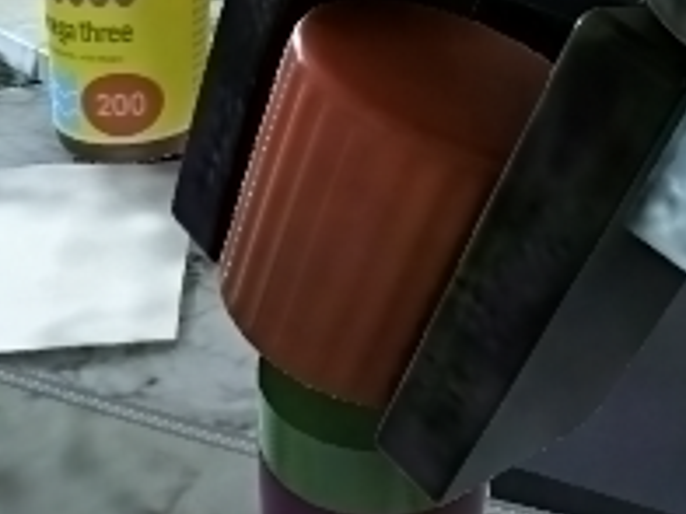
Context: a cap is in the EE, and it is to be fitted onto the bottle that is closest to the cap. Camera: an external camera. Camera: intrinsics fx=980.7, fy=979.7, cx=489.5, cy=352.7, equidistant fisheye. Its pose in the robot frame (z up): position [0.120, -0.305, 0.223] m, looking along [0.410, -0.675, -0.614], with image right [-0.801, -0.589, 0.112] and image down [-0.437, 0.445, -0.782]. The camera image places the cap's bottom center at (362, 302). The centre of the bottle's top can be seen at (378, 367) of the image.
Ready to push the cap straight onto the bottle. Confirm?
Not yet. Swing the cap's upper end 16 degrees left and 3 degrees to the far side, pivoting on its bottom. Shift the cap 1.6 mm right. Then push it straight on.

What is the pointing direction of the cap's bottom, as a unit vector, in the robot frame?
[0.24, 0.14, -0.96]

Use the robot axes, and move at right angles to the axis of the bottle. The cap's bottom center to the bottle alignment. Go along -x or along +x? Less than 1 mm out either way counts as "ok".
-x

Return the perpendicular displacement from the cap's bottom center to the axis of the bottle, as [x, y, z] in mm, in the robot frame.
[-1.4, -0.8, 0.0]
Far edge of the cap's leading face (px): (369, 221)
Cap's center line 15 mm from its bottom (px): (427, 150)
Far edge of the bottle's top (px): (380, 296)
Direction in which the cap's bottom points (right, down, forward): [-0.38, 0.71, 0.59]
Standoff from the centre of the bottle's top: 6.4 mm
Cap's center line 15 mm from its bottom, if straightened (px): (370, 135)
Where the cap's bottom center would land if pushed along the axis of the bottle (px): (359, 364)
